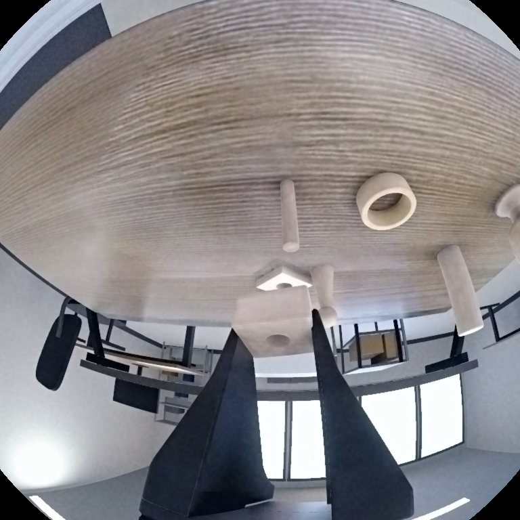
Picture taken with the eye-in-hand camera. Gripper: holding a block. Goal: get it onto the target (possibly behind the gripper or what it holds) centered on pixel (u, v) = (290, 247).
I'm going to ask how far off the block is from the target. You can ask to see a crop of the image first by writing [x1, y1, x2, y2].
[200, 220, 340, 360]
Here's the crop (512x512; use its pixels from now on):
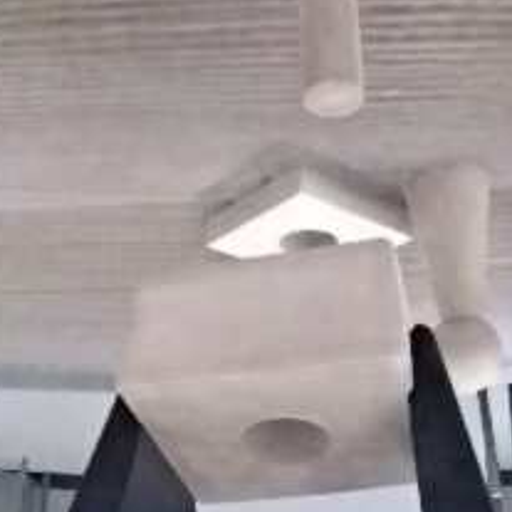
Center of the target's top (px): (333, 100)
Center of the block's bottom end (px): (288, 331)
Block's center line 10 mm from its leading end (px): (286, 400)
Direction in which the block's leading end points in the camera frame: [0.07, -0.64, 0.76]
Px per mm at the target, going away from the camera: 4.2
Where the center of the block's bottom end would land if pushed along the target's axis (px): (286, 112)
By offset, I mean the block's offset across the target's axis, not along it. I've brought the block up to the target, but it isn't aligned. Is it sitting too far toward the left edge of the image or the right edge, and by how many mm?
The left edge, 6.5 mm
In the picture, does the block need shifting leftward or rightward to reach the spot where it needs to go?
It needs shifting rightward.
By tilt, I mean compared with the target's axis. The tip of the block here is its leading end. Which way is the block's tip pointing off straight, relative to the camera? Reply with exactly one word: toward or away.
away
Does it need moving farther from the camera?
No.
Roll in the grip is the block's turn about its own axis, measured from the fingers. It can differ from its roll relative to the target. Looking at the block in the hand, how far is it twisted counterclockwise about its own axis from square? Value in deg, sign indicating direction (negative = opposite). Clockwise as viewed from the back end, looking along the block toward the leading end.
0
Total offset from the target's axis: 7.0 mm
